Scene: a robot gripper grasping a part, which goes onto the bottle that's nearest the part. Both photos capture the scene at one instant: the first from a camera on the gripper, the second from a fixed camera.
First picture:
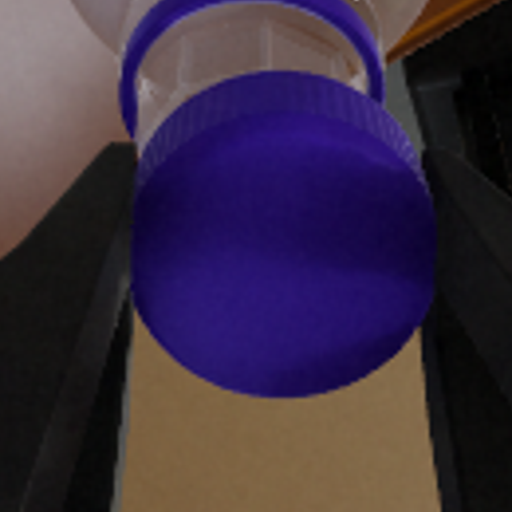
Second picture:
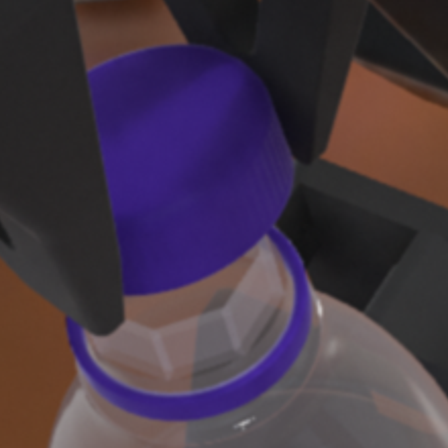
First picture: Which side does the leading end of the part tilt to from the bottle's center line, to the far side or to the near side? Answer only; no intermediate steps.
Far side
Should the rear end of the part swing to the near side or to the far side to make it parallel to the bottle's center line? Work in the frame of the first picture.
Far side
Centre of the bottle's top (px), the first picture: (252, 160)
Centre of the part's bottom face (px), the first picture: (278, 203)
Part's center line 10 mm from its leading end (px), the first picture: (283, 260)
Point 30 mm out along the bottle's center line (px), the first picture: (257, 393)
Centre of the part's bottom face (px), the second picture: (170, 202)
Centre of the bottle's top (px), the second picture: (167, 252)
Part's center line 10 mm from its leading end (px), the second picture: (139, 137)
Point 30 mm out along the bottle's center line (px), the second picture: (105, 78)
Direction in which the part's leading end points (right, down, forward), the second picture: [0.25, 0.63, 0.73]
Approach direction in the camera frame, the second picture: [0.11, 0.53, 0.84]
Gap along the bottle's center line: 6.6 mm
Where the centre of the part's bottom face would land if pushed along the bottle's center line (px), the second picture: (182, 237)
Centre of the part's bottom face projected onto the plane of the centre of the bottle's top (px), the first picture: (276, 159)
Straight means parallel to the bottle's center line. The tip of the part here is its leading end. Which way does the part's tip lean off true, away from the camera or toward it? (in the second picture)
Toward
